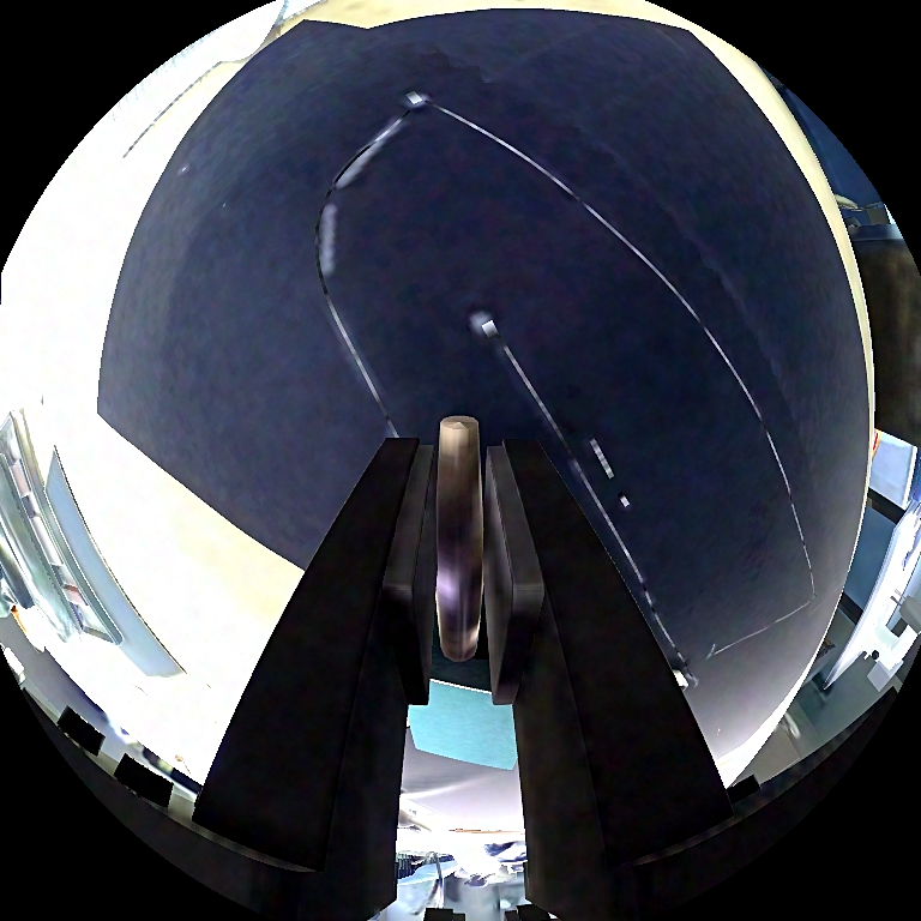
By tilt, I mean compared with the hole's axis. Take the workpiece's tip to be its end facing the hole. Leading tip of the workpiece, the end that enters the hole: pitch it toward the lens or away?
Toward the lens

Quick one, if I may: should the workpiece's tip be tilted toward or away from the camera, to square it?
Toward

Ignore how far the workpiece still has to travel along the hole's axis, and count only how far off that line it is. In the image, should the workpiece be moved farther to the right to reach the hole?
Yes

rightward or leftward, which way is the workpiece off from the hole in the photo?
leftward

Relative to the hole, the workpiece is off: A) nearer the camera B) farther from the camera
A

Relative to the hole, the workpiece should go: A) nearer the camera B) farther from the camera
B
